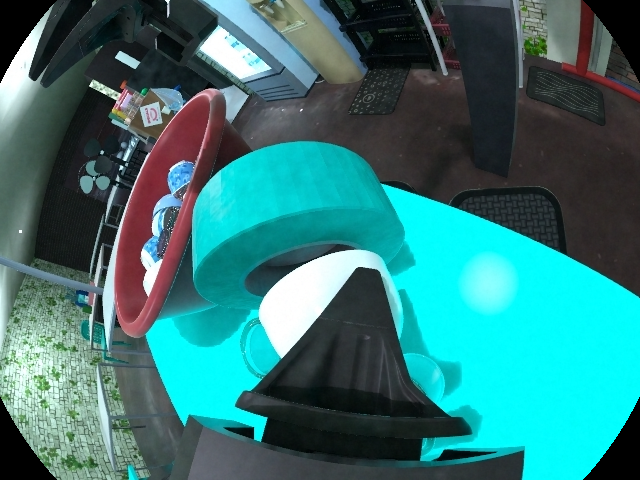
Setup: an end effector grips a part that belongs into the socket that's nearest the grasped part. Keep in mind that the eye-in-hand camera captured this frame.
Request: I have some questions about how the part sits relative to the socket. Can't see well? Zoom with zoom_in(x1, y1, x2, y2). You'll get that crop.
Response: zoom_in(140, 120, 440, 420)
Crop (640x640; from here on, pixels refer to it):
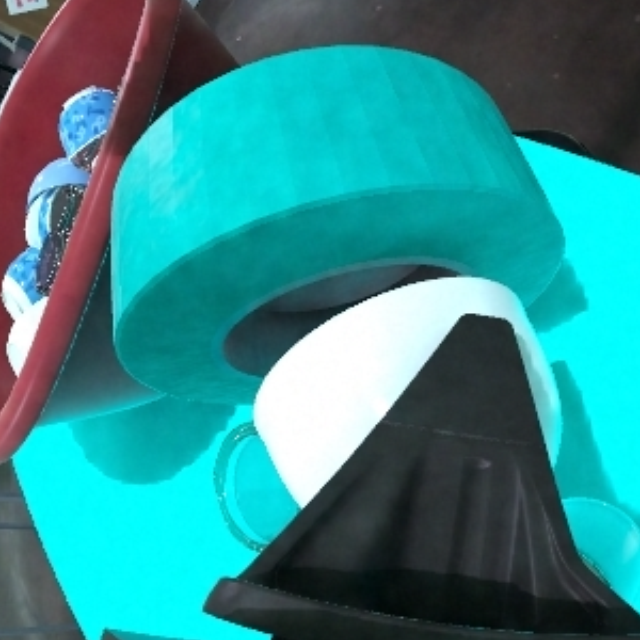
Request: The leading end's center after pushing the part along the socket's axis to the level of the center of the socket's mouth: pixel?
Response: (373, 306)
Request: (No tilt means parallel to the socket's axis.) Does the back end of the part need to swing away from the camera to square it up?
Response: Yes
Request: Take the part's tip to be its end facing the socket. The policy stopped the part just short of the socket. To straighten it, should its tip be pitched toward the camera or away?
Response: Its tip should be pitched toward the camera.
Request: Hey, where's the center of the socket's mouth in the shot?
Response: (350, 332)
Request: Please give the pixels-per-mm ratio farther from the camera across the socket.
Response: 1.1
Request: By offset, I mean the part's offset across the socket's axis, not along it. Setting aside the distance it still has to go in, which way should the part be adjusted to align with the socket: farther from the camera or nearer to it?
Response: Farther
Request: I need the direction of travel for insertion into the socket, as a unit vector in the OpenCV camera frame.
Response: [-0.27, -0.84, 0.47]
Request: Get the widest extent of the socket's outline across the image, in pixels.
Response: 258 px
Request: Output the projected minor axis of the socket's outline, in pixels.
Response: 96 px
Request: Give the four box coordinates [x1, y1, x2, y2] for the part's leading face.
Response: [252, 274, 521, 452]
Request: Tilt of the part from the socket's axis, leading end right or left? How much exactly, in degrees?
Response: left, 8°
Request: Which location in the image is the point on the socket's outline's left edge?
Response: (229, 365)
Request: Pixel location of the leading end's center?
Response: (395, 379)
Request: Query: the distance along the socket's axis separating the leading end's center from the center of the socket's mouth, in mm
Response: 23.7 mm
